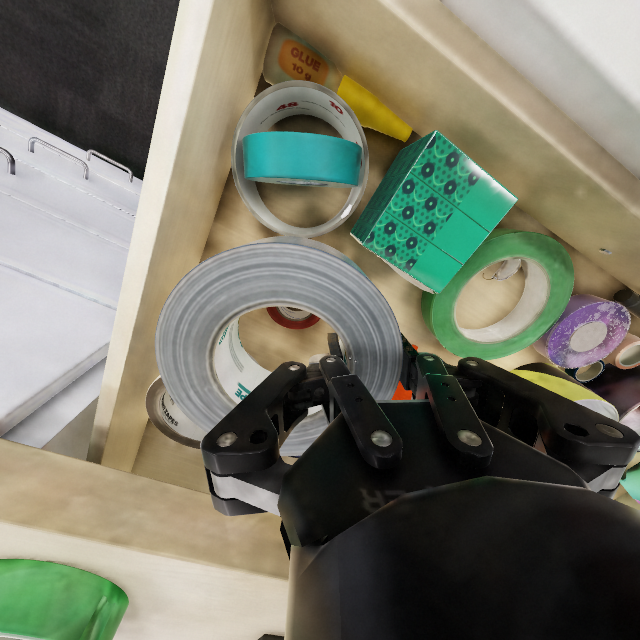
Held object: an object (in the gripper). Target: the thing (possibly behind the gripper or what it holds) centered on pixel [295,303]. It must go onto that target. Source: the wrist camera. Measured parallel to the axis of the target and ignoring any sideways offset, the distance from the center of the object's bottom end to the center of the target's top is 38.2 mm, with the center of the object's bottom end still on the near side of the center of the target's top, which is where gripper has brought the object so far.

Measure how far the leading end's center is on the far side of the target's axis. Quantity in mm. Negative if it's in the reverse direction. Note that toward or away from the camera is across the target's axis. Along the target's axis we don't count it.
8.6
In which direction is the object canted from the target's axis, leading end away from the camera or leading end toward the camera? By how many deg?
4° away
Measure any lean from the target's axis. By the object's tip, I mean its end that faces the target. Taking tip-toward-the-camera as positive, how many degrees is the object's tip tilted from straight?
-4 degrees
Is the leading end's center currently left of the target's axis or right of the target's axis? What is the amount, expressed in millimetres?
0.3 mm left
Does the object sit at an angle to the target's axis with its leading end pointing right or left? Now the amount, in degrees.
1° right
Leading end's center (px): [289, 333]
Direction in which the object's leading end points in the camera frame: [-0.01, -0.38, 0.93]
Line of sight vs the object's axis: 26°
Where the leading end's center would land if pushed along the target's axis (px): [293, 312]
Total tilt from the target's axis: 4°
